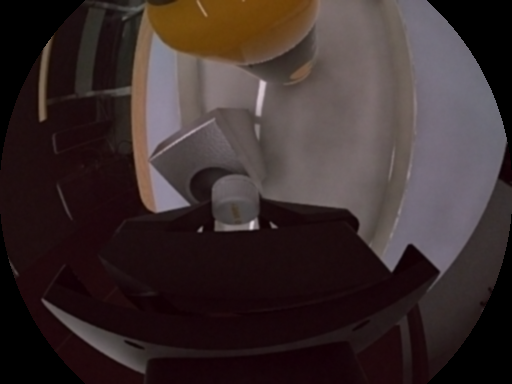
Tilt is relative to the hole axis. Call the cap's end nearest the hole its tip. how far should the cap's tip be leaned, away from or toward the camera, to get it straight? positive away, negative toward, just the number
+7°
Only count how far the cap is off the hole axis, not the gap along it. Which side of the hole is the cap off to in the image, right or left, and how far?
Right, 13.8 mm
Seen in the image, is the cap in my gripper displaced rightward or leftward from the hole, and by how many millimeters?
Rightward, 13.8 mm
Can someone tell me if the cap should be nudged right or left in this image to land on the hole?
It should be nudged left.
